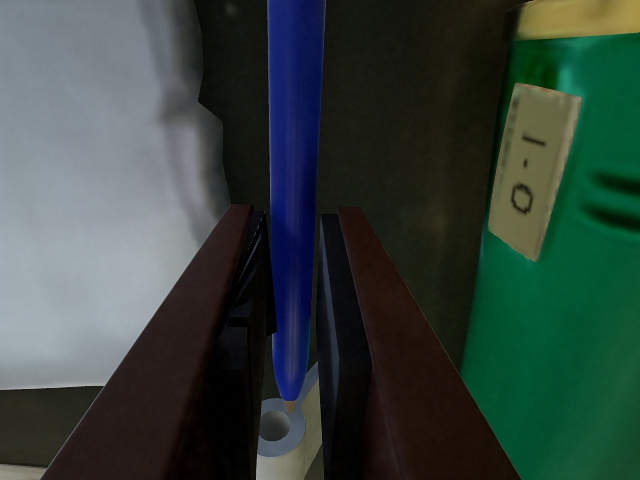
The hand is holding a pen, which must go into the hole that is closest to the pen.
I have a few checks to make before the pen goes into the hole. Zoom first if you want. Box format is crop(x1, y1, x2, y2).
crop(250, 350, 380, 480)
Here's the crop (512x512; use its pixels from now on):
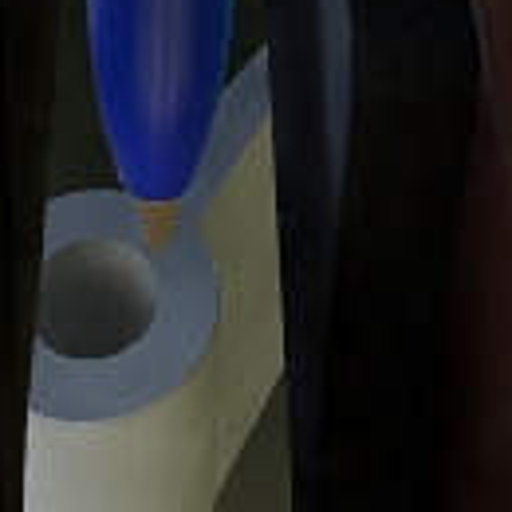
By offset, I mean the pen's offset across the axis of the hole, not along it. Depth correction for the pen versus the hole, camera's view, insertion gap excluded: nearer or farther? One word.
farther
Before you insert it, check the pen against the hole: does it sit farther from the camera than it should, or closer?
Closer
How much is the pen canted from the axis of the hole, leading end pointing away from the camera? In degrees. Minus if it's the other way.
0.3
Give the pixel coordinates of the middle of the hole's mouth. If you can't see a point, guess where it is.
(93, 296)
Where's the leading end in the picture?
(156, 255)
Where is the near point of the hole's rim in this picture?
(93, 360)
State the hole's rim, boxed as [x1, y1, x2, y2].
[26, 238, 159, 359]
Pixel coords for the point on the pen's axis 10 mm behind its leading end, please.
(157, 146)
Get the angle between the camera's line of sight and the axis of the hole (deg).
35.5
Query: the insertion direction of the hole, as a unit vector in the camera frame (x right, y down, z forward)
[-0.04, 0.89, 0.46]
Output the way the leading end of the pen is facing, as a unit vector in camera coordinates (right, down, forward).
[-0.05, 0.89, 0.46]
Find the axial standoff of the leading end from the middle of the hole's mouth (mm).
6.2
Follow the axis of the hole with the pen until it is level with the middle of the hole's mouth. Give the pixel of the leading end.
(156, 317)
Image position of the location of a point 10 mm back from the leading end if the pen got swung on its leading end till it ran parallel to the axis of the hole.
(156, 146)
